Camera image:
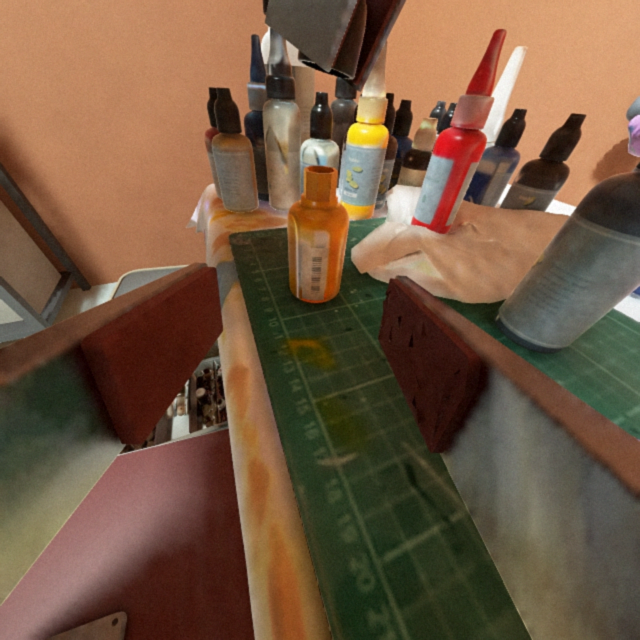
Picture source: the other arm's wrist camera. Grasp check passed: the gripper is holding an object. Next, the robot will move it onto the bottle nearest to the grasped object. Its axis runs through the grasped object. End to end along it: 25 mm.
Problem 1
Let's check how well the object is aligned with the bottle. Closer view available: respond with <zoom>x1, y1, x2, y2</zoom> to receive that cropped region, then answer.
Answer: <zoom>210, 0, 420, 210</zoom>
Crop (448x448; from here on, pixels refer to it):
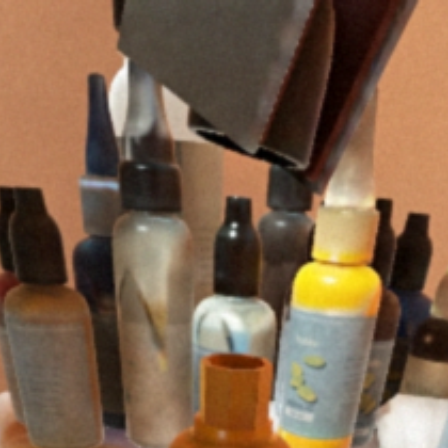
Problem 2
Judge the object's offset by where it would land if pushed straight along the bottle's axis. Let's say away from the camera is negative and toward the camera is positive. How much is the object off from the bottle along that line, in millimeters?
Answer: +6.2 mm
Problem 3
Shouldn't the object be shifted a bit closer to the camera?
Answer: No
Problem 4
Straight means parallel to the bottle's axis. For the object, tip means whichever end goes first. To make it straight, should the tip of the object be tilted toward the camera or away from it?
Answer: The tip should be tilted 4° away from the camera.
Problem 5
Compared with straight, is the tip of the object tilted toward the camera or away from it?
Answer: The tip is tilted 4° toward the camera.
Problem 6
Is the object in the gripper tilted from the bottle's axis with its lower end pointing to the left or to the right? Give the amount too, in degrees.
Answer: 10° left
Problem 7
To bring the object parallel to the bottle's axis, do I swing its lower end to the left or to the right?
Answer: right
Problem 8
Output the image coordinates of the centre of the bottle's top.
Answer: (236, 361)
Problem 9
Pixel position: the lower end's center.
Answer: (247, 149)
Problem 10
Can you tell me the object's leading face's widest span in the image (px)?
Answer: 127
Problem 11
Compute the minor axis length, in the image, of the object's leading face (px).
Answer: 15
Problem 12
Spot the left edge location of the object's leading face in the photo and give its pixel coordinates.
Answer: (186, 128)
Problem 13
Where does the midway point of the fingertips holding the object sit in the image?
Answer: (235, 124)
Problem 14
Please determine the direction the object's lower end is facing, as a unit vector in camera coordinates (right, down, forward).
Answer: [-0.23, 0.74, 0.63]
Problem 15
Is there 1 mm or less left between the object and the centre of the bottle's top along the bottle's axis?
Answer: no
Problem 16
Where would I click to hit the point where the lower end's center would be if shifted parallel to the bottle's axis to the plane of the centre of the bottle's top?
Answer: (236, 369)
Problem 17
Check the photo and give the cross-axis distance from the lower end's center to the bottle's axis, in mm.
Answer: 6.2
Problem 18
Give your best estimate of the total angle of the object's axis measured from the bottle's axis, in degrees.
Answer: 11
